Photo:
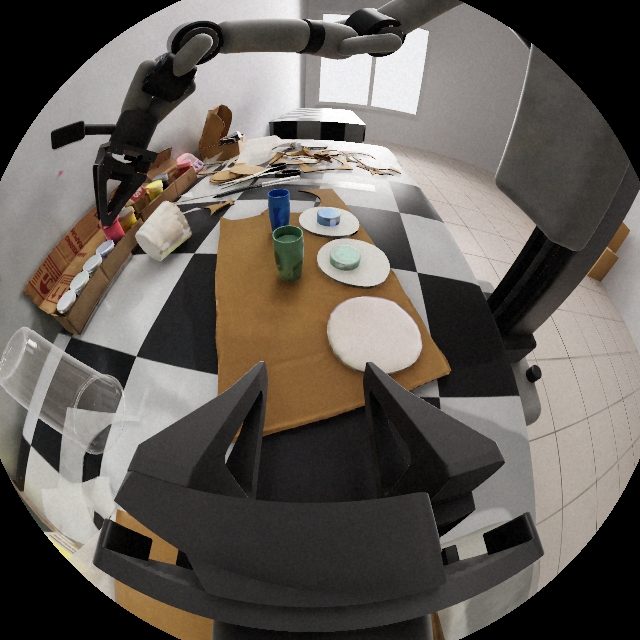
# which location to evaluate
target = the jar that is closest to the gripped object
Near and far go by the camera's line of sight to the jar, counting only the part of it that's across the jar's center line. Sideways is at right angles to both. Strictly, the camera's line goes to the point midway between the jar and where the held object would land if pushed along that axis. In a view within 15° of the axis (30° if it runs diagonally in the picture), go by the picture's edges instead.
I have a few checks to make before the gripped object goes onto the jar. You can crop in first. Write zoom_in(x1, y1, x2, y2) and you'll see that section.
zoom_in(60, 180, 160, 280)
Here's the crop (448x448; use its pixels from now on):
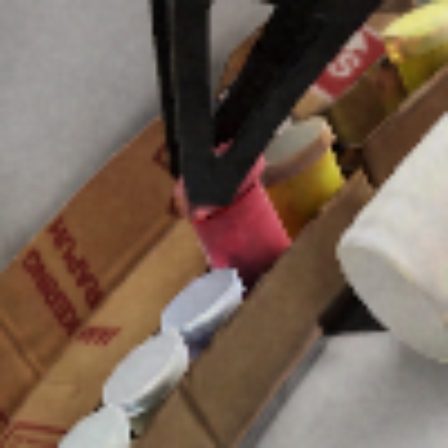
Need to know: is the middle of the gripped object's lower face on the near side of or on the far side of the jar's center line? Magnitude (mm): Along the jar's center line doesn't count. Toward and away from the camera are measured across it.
Can't tell exactly from this view: probably between 7.0 mm to the near side and 14.0 mm to the far side. A closer look or another angle would help.
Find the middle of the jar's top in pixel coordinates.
(223, 198)
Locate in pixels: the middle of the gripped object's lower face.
(224, 187)
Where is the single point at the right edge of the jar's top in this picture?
(257, 175)
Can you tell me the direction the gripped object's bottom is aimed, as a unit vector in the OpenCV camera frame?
[-0.05, 0.57, 0.82]
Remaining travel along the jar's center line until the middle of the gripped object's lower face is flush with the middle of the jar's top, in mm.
1.5 mm
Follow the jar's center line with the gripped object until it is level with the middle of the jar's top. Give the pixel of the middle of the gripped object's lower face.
(226, 191)
